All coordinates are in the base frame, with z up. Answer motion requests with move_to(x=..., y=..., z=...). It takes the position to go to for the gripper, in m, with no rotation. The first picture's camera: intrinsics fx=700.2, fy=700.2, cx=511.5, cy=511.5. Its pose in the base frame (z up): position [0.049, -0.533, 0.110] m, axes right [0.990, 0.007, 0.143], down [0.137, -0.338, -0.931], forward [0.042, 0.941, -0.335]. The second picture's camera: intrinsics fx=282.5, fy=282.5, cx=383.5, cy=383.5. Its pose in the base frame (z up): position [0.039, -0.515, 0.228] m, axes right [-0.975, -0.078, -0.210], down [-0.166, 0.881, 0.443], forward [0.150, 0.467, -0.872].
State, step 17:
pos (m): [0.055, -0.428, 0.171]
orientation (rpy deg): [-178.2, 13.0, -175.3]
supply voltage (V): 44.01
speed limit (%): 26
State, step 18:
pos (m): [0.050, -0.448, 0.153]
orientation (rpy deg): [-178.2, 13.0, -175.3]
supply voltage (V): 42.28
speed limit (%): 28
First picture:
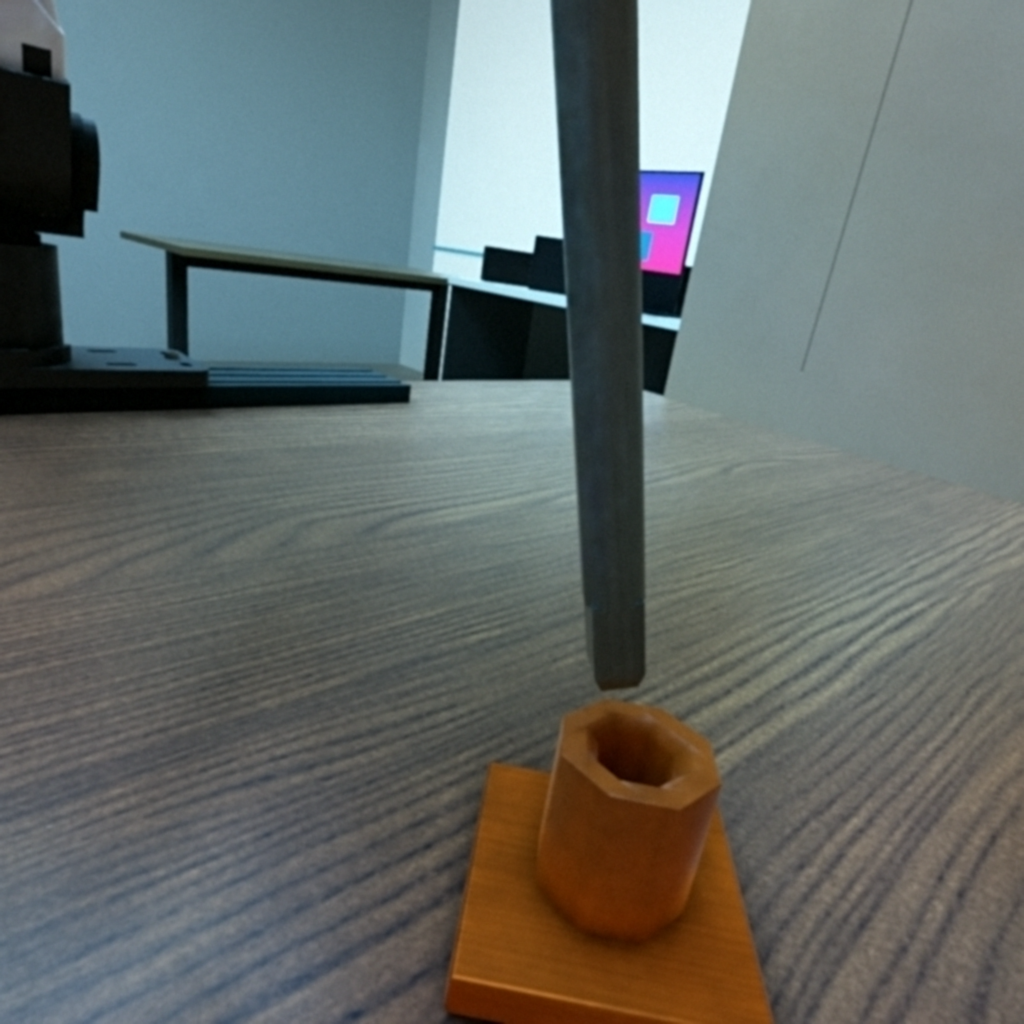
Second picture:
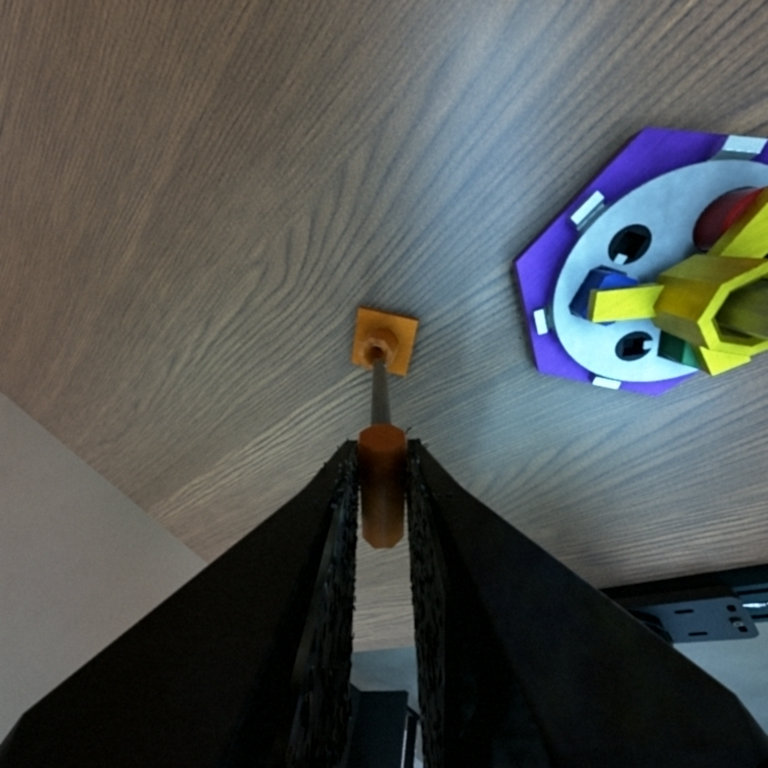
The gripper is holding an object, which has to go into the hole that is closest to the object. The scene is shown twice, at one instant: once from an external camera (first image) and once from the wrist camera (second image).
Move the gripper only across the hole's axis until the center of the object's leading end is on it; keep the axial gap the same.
move_to(x=0.057, y=-0.447, z=0.153)
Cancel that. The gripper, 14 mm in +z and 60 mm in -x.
move_to(x=-0.010, y=-0.448, z=0.167)
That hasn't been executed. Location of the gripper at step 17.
[0.055, -0.428, 0.171]
